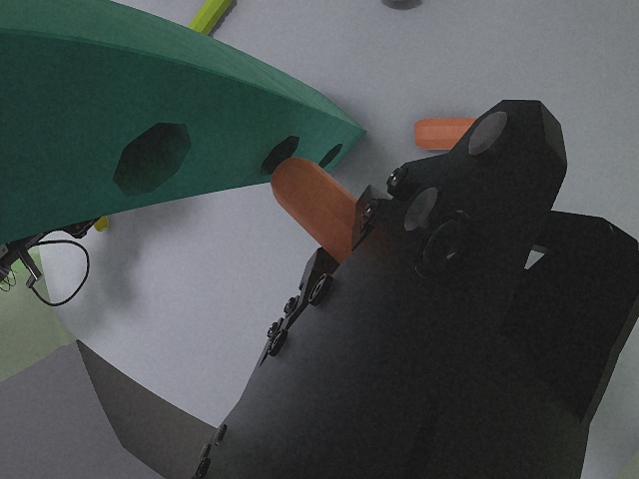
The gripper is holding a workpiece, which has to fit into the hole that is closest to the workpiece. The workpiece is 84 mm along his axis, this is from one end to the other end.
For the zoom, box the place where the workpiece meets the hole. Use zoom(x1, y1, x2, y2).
zoom(230, 100, 380, 250)
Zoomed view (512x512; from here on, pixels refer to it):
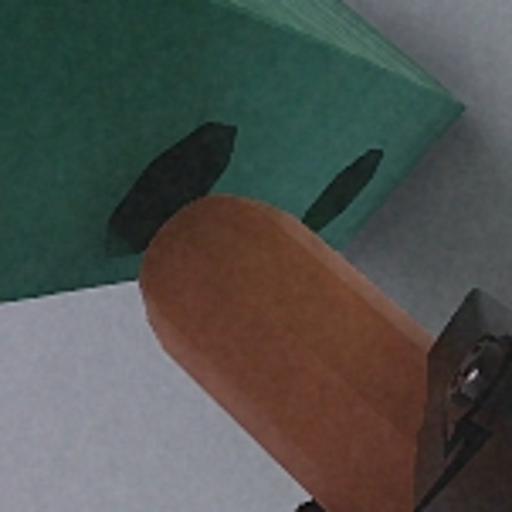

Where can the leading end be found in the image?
(186, 243)

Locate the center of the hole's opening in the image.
(171, 191)

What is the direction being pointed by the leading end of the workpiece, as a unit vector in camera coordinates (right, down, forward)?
[-0.69, -0.67, 0.26]

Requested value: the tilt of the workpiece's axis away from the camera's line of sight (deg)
61°

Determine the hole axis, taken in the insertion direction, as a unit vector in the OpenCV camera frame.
[-0.71, -0.70, 0.08]

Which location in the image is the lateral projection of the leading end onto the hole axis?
(213, 230)

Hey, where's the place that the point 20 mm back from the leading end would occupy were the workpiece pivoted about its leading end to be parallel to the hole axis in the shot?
(316, 369)

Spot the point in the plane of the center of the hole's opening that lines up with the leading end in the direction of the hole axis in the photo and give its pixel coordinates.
(143, 203)

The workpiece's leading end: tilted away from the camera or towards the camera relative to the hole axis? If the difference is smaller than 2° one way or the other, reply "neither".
Away

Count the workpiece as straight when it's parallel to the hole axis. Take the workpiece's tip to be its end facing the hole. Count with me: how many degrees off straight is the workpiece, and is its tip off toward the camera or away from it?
11 degrees, away from the camera.

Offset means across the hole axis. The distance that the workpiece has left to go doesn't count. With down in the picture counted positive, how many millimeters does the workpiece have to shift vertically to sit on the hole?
-3 mm

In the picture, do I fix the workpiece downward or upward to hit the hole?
Fix it upward in the picture.
